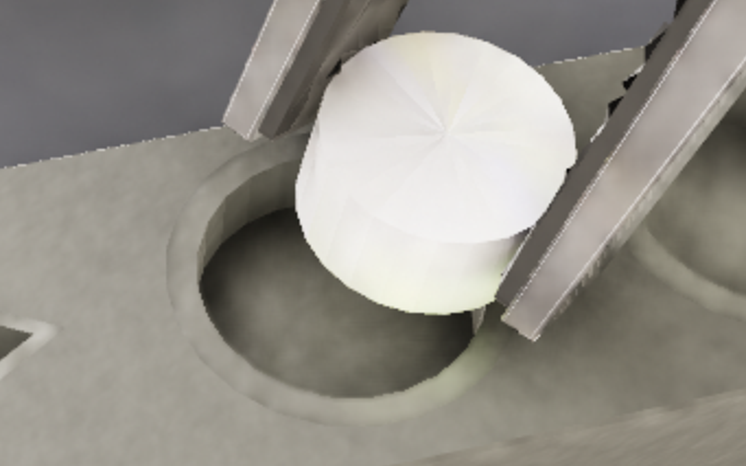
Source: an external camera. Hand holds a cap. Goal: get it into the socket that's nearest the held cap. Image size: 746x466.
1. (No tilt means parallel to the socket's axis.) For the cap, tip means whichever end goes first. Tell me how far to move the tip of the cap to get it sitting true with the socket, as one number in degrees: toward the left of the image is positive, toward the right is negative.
-3°
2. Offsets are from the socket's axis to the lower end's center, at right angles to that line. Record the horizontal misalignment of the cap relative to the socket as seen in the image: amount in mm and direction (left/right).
6.9 mm right
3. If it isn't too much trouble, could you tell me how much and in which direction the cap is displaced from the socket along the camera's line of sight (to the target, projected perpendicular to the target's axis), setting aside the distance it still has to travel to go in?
8.5 mm away from the camera
